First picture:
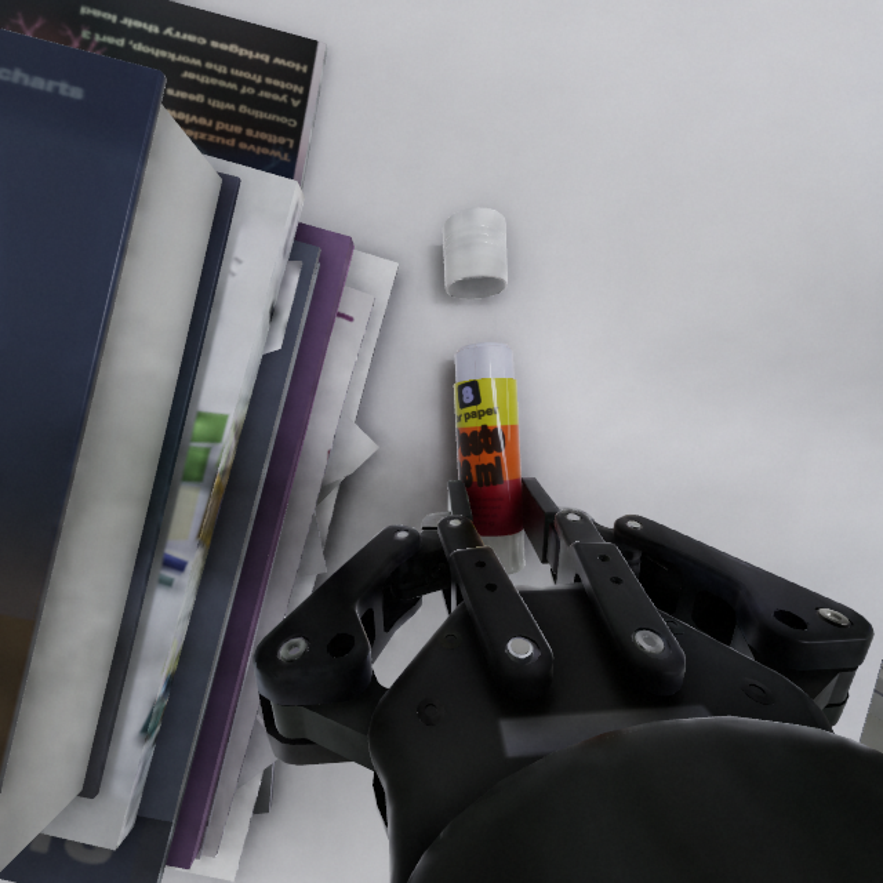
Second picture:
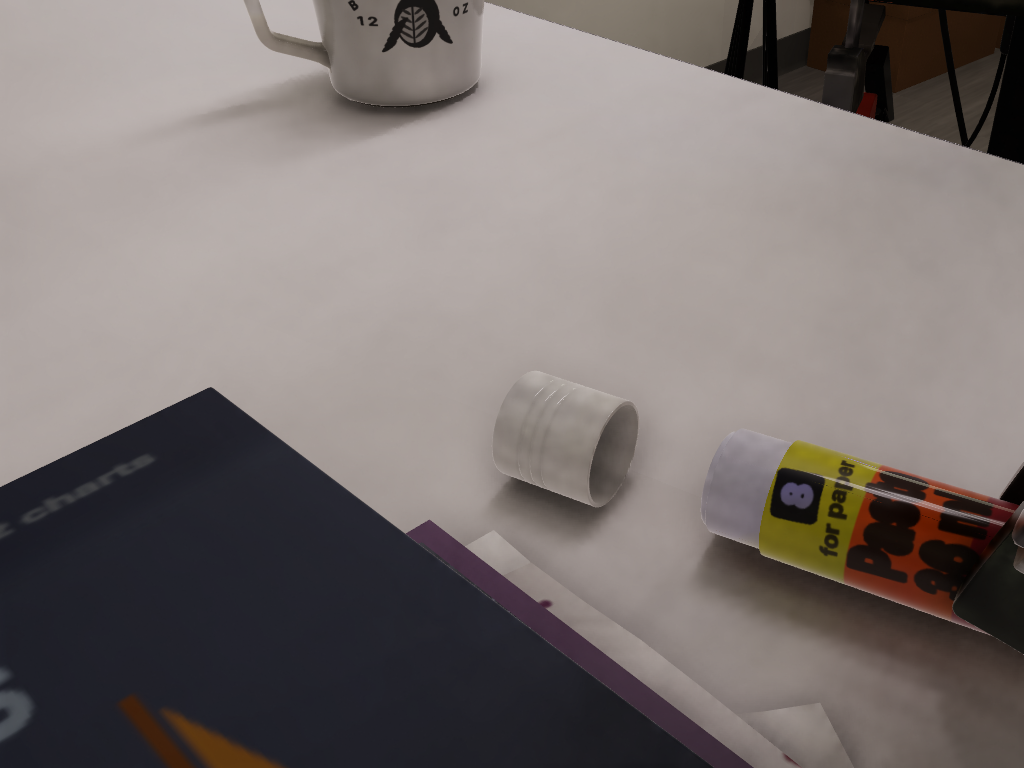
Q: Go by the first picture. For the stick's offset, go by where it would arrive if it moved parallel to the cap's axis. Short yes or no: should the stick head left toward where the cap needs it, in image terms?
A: Yes

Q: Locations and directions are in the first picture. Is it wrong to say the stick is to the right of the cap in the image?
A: No

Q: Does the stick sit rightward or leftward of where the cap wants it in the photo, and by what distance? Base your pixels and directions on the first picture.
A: Rightward, 2.2 mm

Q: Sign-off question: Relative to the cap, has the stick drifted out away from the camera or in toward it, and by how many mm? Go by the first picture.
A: In toward the camera, 2.1 mm

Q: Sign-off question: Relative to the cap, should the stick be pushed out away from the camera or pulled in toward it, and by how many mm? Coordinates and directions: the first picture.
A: Out away from the camera, 2.1 mm

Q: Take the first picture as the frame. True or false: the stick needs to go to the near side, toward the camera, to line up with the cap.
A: False
